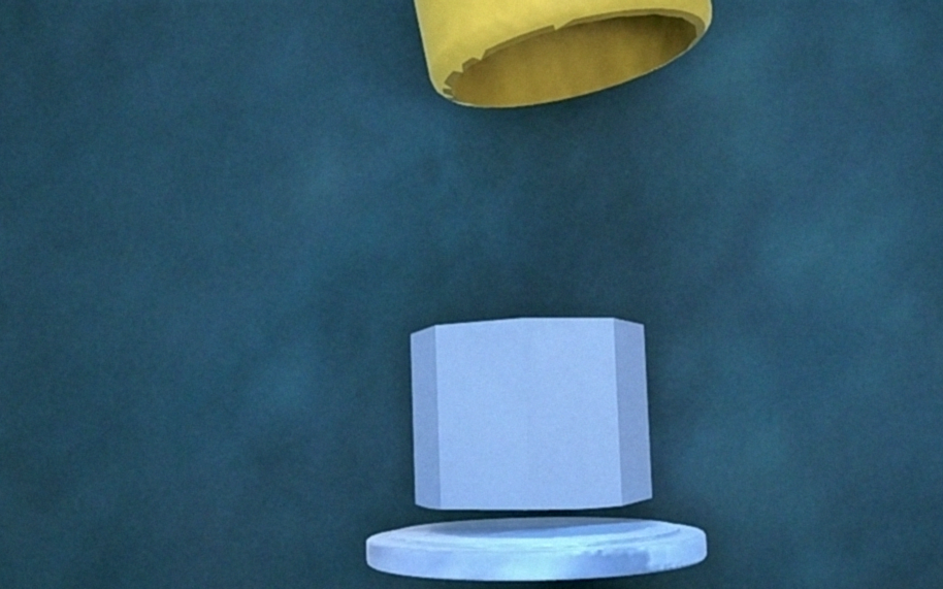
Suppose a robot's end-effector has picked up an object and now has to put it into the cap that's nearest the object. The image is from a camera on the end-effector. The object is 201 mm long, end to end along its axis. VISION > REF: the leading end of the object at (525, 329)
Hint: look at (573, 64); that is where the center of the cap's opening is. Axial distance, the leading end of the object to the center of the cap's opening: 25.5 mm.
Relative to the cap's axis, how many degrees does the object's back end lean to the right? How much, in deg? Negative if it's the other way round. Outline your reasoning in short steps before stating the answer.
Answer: Leading end at (525, 329)
20 mm back along its center line: (532, 524)
If it were straight, that would be at (566, 520)
The difference has a component of 32.8 px to the left
At about 9.82 px/mm, that's 32.8 / 9.82 = 3.3 mm
Its back end leans asin(3.3 / 20) = 9° that way, so its leading end points to the right
So: -9

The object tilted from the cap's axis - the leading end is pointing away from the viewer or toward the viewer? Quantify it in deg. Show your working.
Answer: If it were straight, the object would be seen about 87° from end-on
It's seen about 85° from end-on
Its back end leans 87 - 85 = 2° toward the viewer, so its leading end points away from the viewer
So: away, 2°

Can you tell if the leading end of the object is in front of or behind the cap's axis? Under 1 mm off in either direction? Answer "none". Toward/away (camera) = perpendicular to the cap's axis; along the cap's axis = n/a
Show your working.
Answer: Leading end at (525, 329), cap at (573, 64)
Gap along the axis ≈ 25.5 mm
Pushed straight in, it lands at (476, 92)
Its miss has a component of 4.9 px away from the viewer
Scale that way ≈ 2.69 px/mm
Offset = 4.9 / 2.69 = 1.8 mm
So: behind
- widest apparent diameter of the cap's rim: 252 px
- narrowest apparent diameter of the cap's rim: 69 px
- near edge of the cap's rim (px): (571, 24)
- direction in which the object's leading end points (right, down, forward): [-0.03, -1.00, 0.09]
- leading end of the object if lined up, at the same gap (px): (625, 307)
